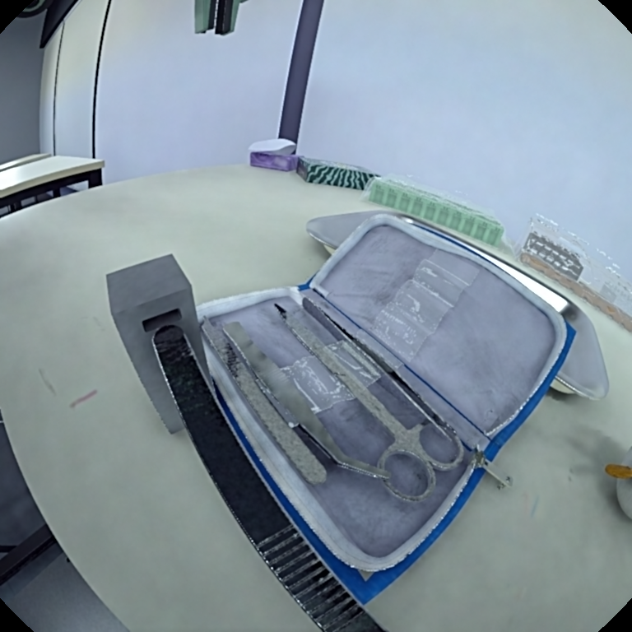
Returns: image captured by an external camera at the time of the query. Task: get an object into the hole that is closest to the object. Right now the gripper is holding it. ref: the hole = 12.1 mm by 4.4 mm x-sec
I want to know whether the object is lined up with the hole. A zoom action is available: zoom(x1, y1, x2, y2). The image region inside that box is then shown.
zoom(90, 250, 250, 410)
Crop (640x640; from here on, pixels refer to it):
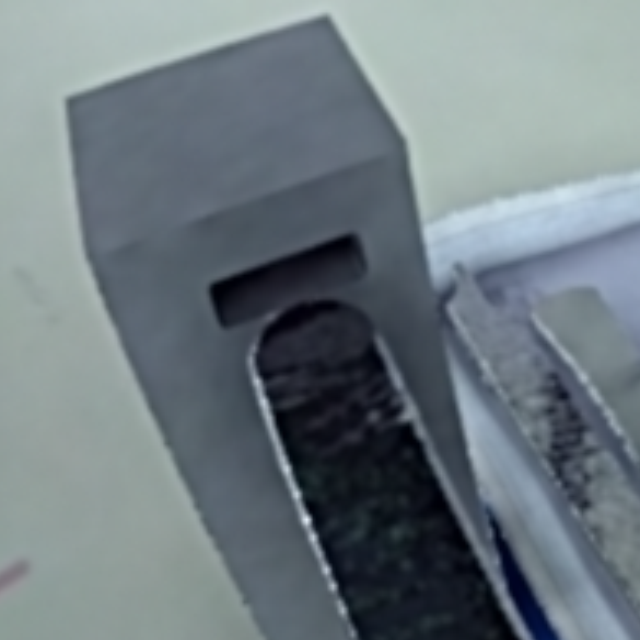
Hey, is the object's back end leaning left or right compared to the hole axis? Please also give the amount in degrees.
left, 2 deg
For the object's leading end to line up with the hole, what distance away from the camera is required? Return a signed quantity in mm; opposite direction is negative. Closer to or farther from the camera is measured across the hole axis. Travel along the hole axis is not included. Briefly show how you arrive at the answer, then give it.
Leading end at (298, 312), hole at (289, 281)
Gap along the axis ≈ 0.7 mm
Pushed straight in, it lands at (296, 307)
Its miss has a component of 26.4 px away from the camera
Scale that way ≈ 11.01 px/mm
Offset = 26.4 / 11.01 = 2.4 mm
Answer: -2.4
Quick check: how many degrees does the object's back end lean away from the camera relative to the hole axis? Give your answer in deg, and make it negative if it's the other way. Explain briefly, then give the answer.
If it were straight, the object would be seen about 38° from end-on
It's seen about 42° from end-on
Its back end leans 42 - 38 = 4° away from the camera, so its leading end points toward the camera
Answer: 4
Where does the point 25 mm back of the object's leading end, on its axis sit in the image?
(409, 577)
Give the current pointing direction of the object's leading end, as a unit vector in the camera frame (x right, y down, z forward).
[-0.59, -0.59, 0.55]
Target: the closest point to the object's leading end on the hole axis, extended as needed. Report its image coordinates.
(291, 286)
